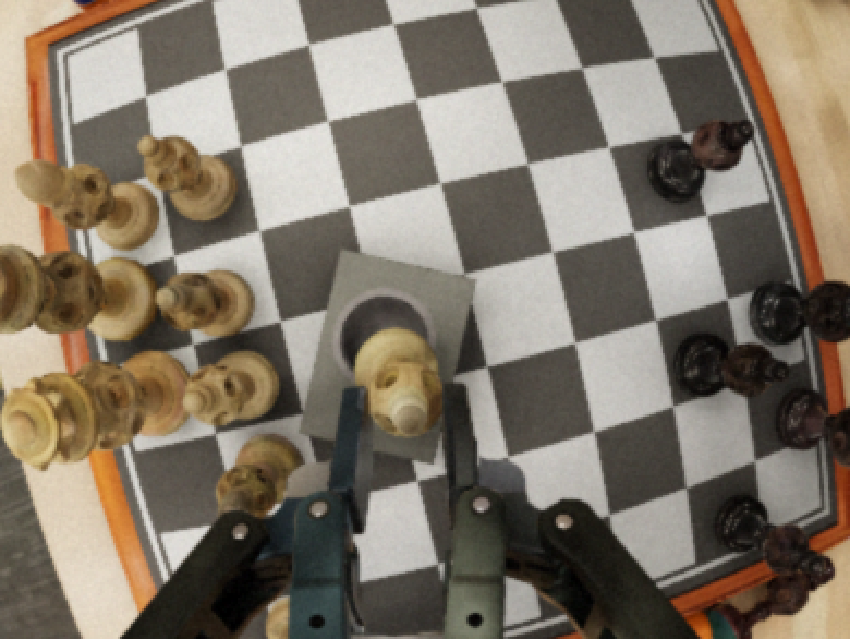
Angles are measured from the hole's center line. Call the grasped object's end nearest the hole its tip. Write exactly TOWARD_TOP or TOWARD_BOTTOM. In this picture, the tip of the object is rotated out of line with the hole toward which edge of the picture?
TOWARD_TOP
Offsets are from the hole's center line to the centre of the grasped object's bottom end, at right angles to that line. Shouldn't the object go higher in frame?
Yes
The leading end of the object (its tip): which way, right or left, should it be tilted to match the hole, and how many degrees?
Right, 4°
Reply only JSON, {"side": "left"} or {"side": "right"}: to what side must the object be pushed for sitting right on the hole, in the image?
{"side": "left"}
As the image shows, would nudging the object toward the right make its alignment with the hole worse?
Yes
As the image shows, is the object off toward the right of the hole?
Yes
